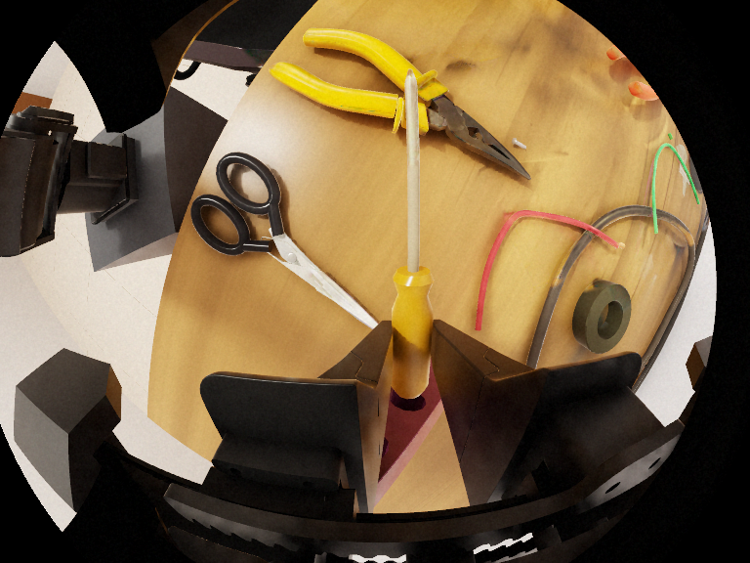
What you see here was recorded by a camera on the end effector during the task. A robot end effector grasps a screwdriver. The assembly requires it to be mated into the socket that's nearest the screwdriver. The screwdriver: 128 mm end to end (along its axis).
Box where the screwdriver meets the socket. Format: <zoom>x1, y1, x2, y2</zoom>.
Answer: <zoom>260, 230, 500, 470</zoom>
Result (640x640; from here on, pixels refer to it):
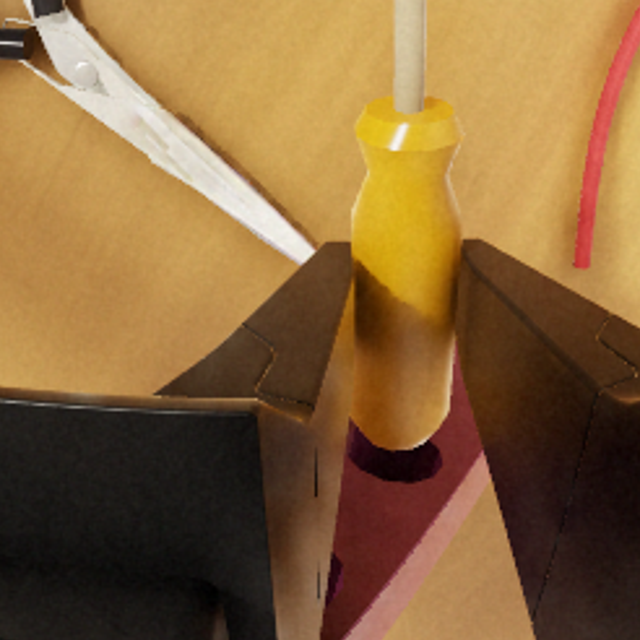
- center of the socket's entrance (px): x=393, y=451
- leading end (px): x=396, y=430
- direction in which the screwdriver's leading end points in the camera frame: [0.03, 0.93, 0.37]
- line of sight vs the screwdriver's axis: 45.5°
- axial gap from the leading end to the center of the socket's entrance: 10 mm
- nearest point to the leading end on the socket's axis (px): x=406, y=407
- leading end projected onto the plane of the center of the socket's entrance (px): x=383, y=476
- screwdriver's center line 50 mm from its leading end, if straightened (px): x=467, y=149

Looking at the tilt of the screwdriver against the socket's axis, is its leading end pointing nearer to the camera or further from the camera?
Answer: further

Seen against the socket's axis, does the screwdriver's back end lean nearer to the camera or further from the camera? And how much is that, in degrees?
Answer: nearer, 12.6°

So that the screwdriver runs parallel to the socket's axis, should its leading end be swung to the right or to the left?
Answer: left

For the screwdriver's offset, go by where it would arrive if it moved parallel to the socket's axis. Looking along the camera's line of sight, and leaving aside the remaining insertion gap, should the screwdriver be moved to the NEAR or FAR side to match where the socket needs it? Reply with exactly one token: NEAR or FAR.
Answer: FAR
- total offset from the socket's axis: 8 mm
